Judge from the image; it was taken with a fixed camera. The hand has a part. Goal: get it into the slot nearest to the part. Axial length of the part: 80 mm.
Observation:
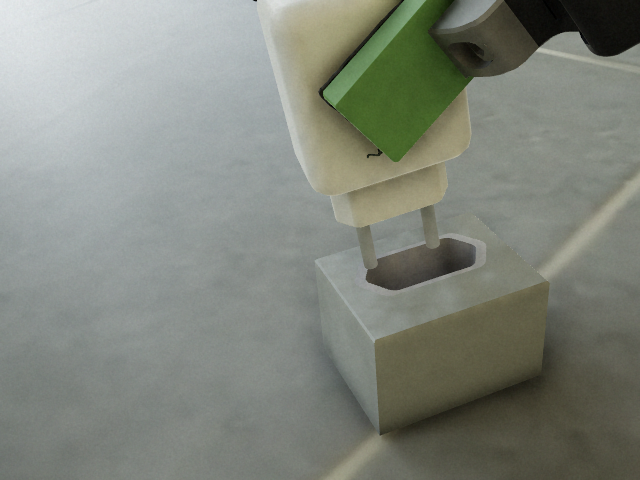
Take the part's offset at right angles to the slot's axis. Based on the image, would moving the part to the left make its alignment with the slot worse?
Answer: Yes

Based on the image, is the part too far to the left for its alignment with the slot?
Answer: Yes

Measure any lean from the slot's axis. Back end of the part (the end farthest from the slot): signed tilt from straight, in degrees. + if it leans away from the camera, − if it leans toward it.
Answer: -3°

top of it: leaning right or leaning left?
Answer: left

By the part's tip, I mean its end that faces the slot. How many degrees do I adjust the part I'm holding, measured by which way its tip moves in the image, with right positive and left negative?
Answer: -7°
